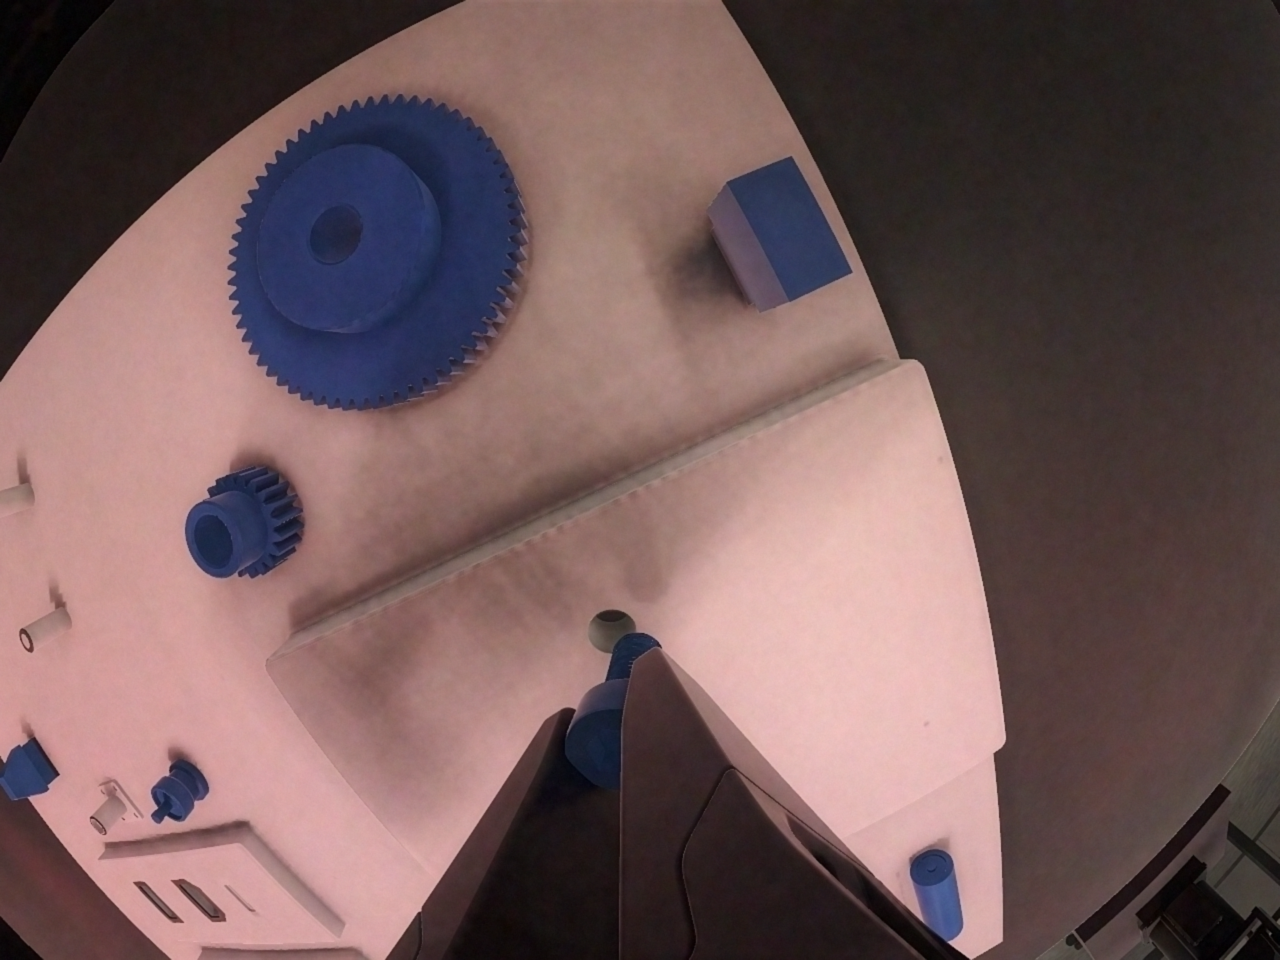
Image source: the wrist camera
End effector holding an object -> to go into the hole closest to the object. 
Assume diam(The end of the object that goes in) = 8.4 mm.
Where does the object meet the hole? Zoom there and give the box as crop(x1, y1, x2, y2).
crop(580, 570, 720, 710)
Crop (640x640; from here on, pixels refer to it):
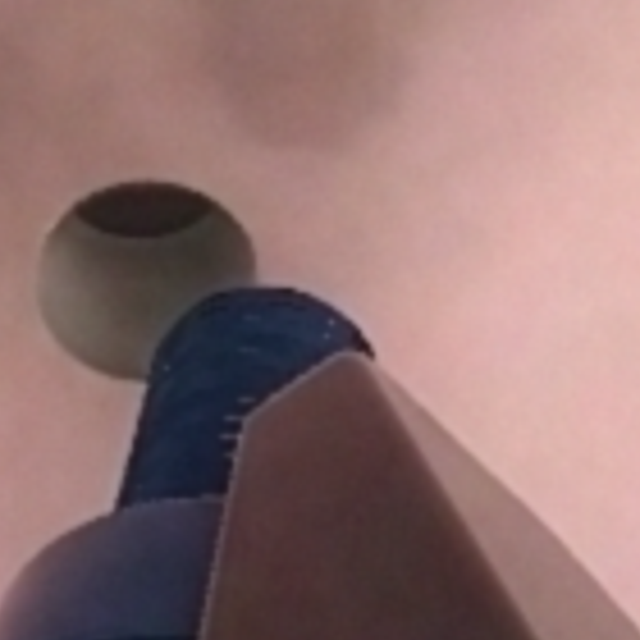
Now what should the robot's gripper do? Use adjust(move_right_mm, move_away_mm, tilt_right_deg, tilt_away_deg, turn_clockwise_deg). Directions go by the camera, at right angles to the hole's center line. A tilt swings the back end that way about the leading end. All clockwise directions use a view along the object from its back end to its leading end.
adjust(-4.2, 1.4, 8, 3, 0)
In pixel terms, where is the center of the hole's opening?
[147, 284]
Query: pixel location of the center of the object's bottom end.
[266, 382]
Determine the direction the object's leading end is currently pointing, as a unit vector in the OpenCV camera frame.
[0.08, -0.15, 0.99]
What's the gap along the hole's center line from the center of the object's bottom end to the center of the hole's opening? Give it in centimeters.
1.18 cm
